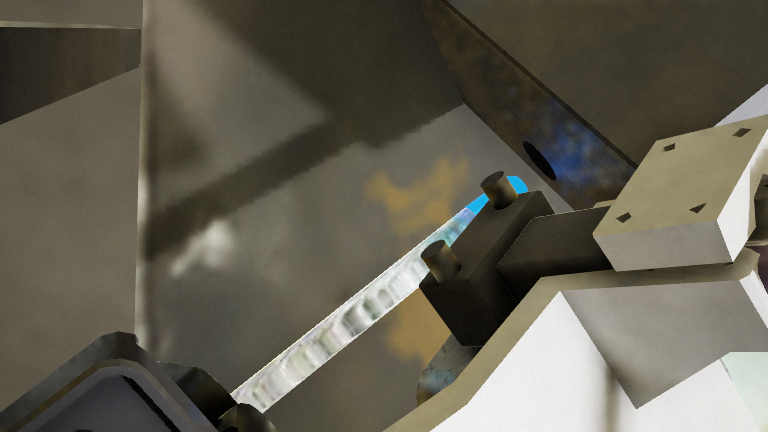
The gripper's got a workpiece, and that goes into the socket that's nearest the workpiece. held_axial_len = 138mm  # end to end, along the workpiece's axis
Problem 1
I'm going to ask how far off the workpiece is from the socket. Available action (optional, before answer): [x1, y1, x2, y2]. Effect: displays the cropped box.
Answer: [420, 90, 620, 290]
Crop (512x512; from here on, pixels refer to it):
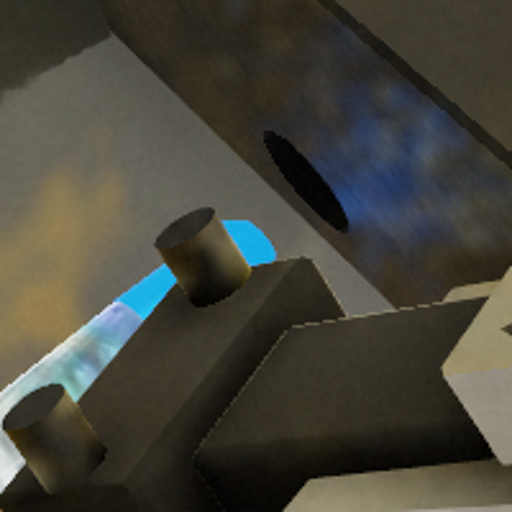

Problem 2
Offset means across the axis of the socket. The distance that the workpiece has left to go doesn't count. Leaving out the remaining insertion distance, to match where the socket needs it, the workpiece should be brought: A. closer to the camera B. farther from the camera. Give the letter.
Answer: A

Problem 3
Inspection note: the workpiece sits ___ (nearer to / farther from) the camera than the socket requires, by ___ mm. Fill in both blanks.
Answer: Farther from, 3 mm

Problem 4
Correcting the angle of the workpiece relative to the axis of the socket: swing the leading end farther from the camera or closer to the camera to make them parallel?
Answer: closer

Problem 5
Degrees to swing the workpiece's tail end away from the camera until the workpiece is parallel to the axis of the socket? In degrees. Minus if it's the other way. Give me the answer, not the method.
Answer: 8

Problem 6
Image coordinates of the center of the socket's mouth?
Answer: (305, 181)

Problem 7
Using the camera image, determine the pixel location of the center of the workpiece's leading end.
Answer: (258, 240)

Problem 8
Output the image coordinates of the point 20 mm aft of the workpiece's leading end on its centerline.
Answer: (101, 365)

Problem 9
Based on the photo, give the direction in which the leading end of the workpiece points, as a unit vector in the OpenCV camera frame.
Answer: [0.78, -0.61, 0.14]

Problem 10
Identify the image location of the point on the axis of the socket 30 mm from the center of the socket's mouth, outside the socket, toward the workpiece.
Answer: (62, 374)

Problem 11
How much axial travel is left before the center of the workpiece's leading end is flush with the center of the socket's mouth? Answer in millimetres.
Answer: 7 mm

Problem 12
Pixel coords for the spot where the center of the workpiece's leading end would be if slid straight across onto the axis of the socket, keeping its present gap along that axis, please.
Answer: (251, 224)

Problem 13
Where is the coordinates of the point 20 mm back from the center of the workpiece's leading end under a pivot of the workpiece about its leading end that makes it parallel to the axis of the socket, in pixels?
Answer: (98, 367)

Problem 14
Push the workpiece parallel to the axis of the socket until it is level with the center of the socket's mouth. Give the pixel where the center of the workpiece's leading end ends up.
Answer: (311, 197)
